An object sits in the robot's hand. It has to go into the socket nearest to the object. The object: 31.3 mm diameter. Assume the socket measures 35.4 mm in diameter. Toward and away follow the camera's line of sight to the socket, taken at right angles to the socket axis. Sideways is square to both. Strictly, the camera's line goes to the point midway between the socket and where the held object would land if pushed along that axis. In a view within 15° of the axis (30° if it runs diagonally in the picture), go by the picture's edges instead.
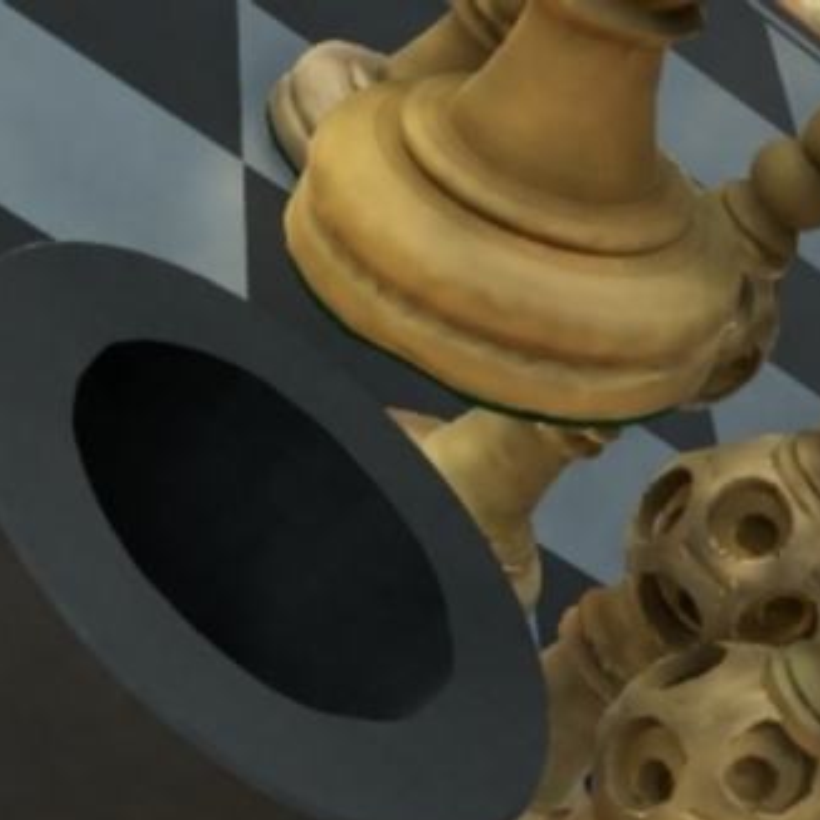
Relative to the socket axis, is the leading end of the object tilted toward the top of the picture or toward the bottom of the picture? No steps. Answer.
Down

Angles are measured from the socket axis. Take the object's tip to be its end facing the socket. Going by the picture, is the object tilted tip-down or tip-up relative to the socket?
tip-down
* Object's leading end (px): (495, 300)
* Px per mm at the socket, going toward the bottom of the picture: 13.8
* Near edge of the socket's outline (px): (178, 616)
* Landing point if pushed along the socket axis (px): (271, 521)

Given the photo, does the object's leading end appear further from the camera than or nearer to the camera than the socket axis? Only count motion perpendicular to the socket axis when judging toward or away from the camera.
Further

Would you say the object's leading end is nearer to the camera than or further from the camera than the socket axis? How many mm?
0.7 mm further

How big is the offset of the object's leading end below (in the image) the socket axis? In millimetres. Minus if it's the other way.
-0.1

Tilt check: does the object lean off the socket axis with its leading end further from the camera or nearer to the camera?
Further
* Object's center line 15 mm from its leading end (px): (567, 112)
